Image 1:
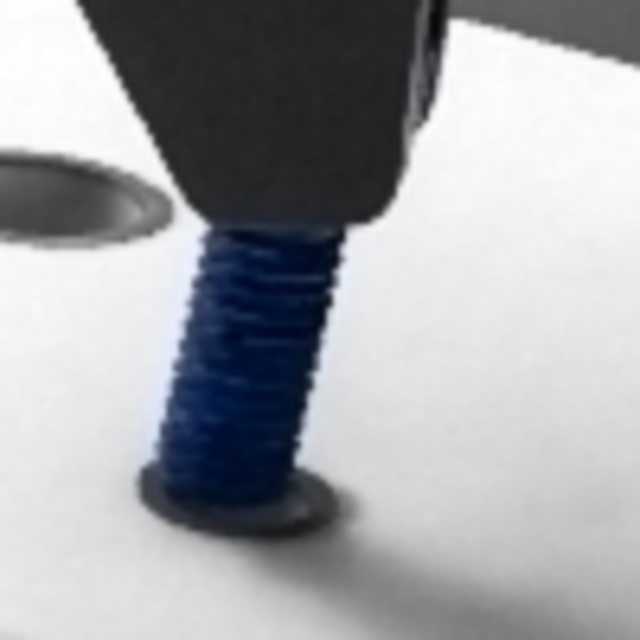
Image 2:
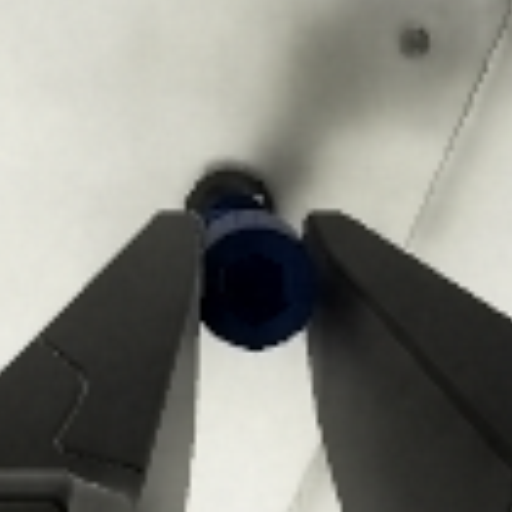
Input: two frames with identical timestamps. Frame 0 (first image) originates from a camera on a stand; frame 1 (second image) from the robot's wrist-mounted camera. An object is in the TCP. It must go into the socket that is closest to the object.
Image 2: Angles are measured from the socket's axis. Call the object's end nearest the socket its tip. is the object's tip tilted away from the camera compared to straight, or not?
yes
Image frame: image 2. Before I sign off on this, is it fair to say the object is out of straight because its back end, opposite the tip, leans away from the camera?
No
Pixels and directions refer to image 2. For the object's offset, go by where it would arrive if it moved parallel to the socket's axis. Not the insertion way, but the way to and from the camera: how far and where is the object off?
1.1 mm too far from the camera
